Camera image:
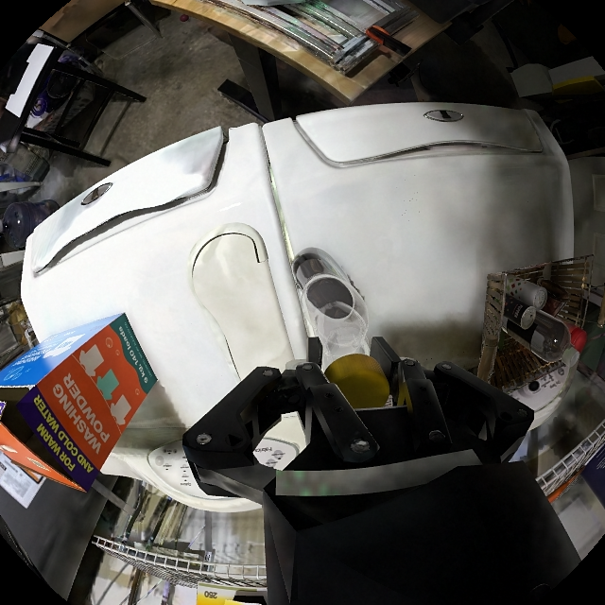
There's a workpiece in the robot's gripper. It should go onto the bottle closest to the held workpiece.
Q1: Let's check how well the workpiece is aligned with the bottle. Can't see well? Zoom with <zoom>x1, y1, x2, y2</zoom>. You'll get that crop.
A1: <zoom>290, 310, 420, 440</zoom>
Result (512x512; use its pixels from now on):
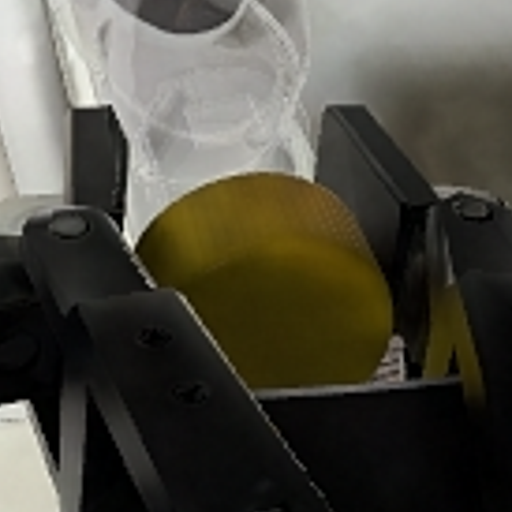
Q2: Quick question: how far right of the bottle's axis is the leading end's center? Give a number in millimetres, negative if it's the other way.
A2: -2.8
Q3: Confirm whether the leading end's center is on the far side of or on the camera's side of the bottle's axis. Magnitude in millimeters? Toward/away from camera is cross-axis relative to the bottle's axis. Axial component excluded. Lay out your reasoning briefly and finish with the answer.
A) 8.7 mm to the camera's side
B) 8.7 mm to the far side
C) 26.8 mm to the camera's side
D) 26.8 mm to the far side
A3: Leading end at [246, 276], bottle at [241, 204]
Gap along the axis ≈ 29.6 mm
Pushed straight on, it lands at [212, 168]
Its miss has a component of 42.8 px towards the camera
Scale that way ≈ 4.9 px/mm
Offset = 42.8 / 4.9 = 8.7 mm
=> A
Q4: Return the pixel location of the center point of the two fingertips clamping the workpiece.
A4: [215, 157]
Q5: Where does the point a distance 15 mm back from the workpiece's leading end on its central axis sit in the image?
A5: [267, 342]
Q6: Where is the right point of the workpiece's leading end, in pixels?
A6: [362, 235]
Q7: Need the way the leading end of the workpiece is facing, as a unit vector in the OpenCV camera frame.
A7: [-0.02, -0.32, 0.95]
